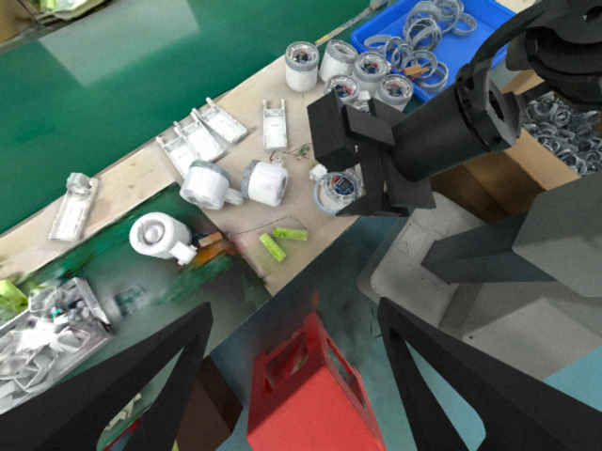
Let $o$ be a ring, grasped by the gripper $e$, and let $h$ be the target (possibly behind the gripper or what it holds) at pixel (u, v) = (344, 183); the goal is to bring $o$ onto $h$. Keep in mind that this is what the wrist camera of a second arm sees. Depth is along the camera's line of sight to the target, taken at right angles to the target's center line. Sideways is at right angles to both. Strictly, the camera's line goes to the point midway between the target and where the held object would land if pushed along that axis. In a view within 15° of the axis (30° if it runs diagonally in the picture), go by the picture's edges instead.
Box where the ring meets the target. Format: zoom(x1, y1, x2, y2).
zoom(280, 140, 380, 240)
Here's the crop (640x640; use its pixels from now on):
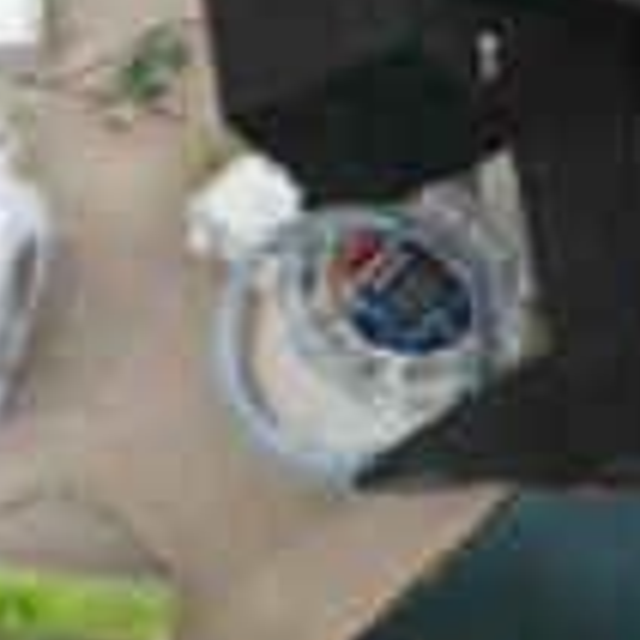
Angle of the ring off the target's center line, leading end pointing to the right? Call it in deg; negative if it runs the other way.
3
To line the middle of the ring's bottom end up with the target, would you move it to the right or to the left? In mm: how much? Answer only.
Right, 5.5 mm
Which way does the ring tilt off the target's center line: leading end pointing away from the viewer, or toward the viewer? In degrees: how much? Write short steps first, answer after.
If it were straight, the ring would be seen about 27° from end-on
It's seen about 20° from end-on
Its tail end leans 27 - 20 = 7° toward the viewer, so its leading end points away from the viewer
Answer: Away, 7°
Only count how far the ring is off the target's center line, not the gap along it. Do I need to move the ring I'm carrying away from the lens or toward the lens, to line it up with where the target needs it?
I need to move it away from the lens.
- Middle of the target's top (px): [411, 277]
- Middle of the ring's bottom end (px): [350, 351]
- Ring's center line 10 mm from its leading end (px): [353, 335]
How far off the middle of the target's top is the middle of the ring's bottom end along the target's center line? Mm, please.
Unclear at this size: roughly 0 to 32 mm. A closer look would settle it.
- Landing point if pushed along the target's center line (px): [344, 364]
